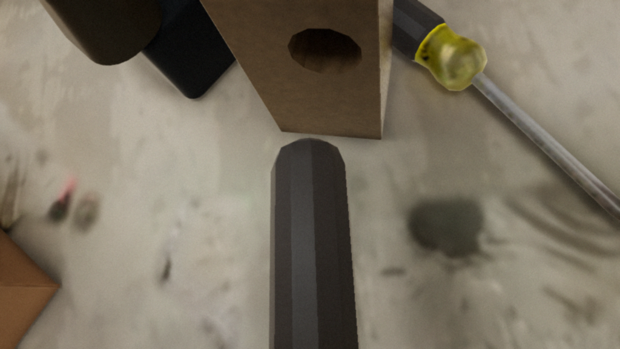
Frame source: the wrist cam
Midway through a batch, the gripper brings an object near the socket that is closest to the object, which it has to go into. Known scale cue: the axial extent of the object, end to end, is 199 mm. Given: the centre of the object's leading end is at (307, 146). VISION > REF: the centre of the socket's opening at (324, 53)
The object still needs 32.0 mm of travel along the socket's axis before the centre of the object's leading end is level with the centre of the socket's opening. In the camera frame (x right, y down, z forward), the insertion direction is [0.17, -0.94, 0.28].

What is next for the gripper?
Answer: Swing the object's back end 12 degrees left and 7 degrees away from the camera, pivoting on its leading end. Shift the object 4.5 mm towards the camera. Then guide it straight in.
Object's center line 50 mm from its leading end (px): (316, 311)
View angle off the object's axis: 63 degrees
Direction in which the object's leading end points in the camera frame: [-0.05, -0.92, 0.39]
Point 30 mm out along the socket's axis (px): (309, 135)
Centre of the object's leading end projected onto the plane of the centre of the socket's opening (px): (323, 61)
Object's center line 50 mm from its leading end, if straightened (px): (277, 308)
